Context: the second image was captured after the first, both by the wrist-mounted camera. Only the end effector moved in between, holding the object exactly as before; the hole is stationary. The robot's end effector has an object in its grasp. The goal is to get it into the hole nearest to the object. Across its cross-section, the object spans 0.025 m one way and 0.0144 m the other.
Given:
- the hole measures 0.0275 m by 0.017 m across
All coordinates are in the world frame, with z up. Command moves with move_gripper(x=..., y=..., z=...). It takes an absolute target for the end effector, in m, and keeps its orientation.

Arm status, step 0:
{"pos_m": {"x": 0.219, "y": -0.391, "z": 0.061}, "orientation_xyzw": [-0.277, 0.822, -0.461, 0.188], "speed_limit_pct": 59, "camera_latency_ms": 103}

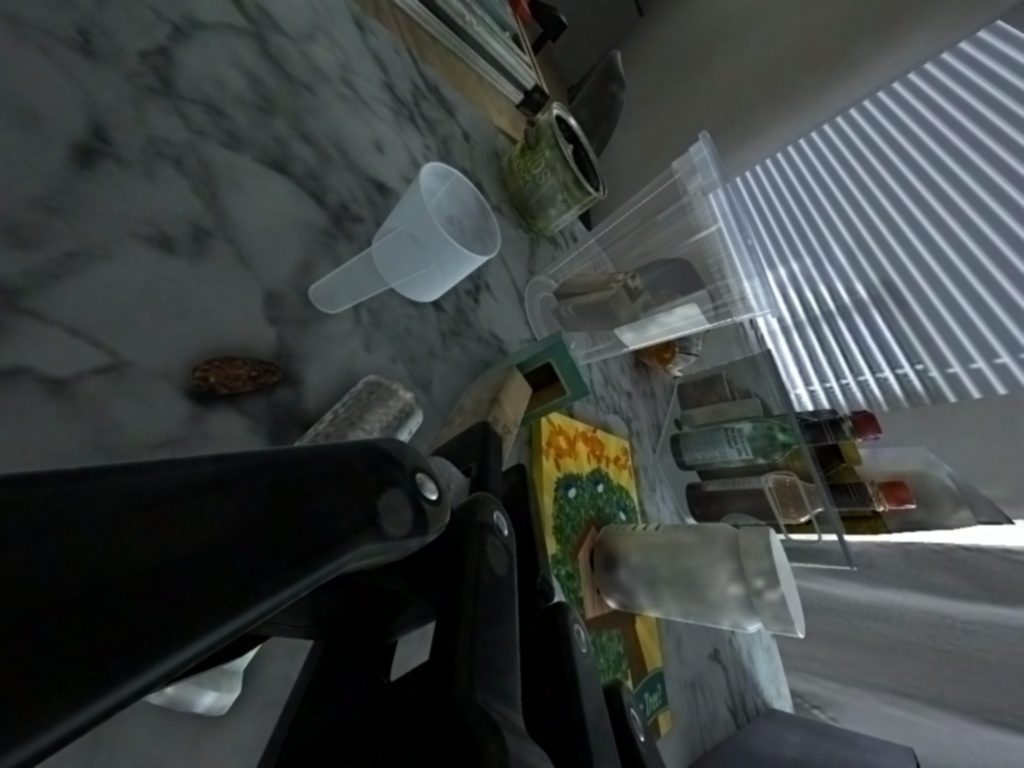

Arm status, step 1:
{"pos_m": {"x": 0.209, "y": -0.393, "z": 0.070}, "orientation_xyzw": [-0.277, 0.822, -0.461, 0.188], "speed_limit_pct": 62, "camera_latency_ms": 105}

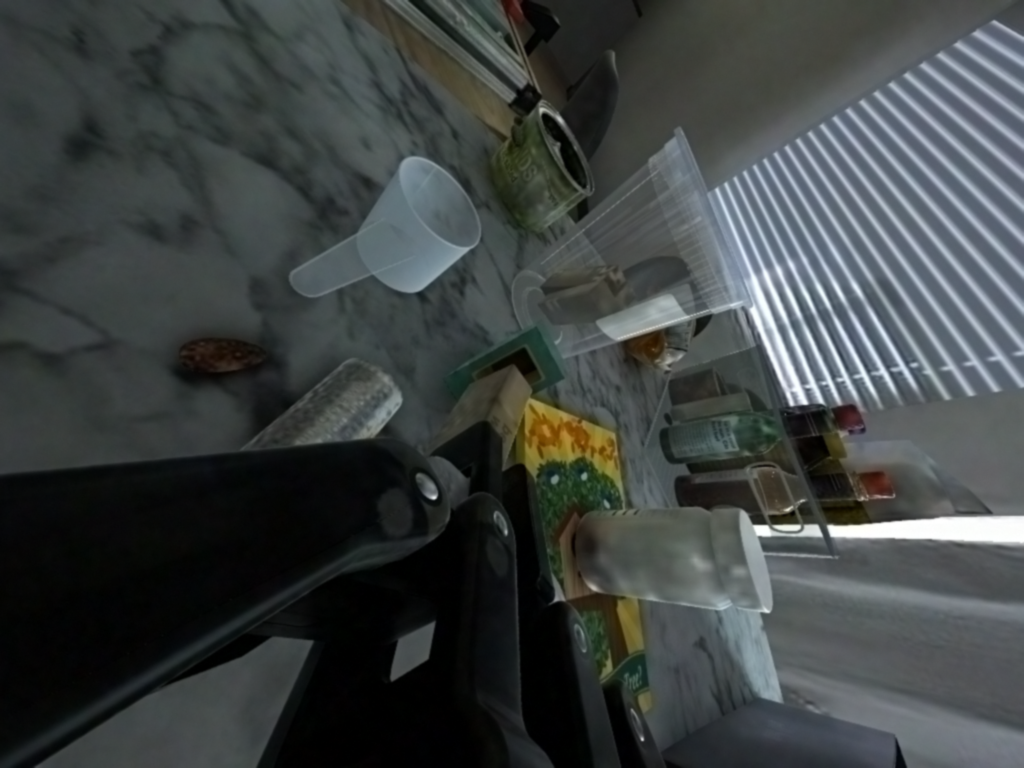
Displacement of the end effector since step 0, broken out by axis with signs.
{"x": -0.010, "y": -0.002, "z": 0.009}
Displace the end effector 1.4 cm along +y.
move_gripper(x=0.209, y=-0.379, z=0.070)
